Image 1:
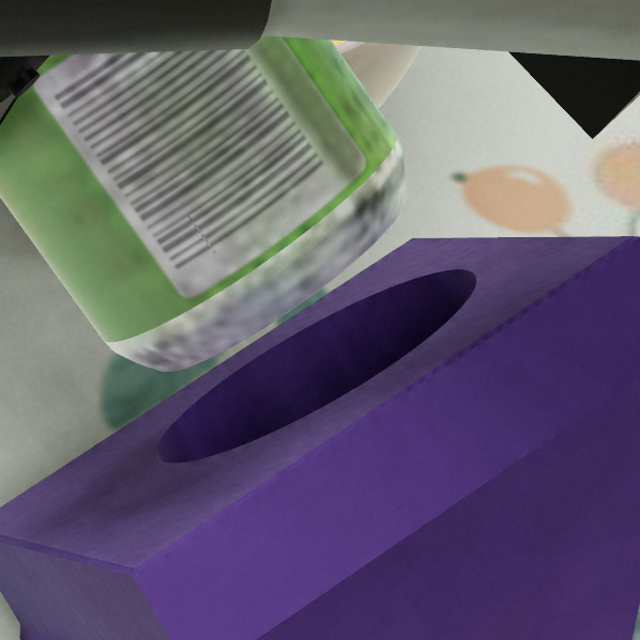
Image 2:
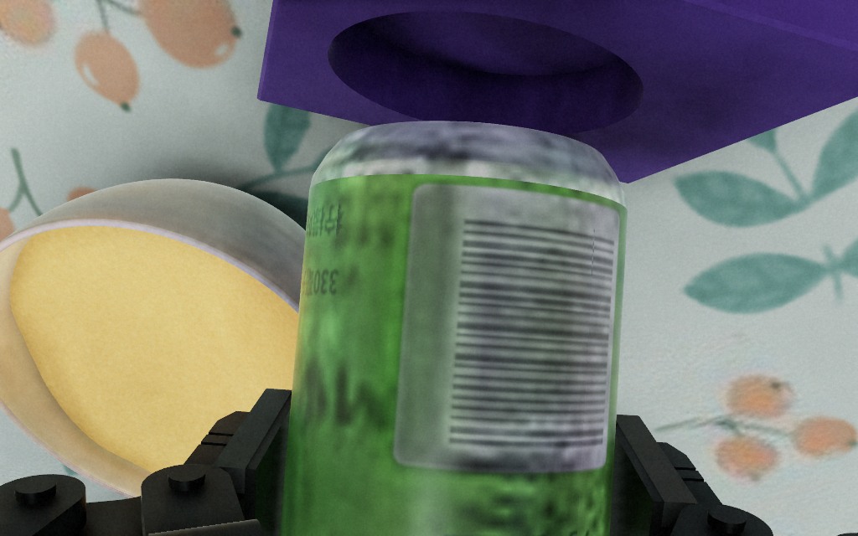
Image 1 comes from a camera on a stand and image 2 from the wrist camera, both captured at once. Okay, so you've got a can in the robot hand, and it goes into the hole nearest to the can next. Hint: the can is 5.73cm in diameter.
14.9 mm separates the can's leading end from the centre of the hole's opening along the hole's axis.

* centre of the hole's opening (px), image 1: [315, 364]
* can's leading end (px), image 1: [281, 282]
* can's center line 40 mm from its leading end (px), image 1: [138, 79]
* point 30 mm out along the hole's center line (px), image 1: [224, 206]
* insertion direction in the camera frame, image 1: [0.48, 0.85, 0.22]
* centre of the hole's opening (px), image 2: [483, 84]
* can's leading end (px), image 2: [470, 155]
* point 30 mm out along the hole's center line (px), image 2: [460, 238]
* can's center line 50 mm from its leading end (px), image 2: [450, 429]
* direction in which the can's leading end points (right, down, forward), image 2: [0.07, -0.99, 0.08]
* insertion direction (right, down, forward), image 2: [0.15, -0.98, 0.13]
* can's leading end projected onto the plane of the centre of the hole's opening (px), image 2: [481, 78]
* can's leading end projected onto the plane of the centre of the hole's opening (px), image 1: [326, 361]

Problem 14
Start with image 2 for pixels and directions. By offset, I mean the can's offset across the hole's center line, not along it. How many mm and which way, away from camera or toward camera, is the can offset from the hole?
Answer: 2.8 mm toward the camera.

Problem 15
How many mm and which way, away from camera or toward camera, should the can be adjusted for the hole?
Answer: 2.8 mm away from the camera.

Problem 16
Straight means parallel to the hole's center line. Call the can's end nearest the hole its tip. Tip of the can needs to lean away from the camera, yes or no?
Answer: Yes

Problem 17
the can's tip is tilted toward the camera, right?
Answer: yes

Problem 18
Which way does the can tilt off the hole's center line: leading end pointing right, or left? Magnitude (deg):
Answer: left, 4.3 degrees

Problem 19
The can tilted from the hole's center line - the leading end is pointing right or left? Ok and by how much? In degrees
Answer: left, 4.3 degrees

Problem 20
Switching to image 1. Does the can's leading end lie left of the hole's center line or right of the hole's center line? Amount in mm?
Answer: right, 1.8 mm

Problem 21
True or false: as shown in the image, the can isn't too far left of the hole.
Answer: True
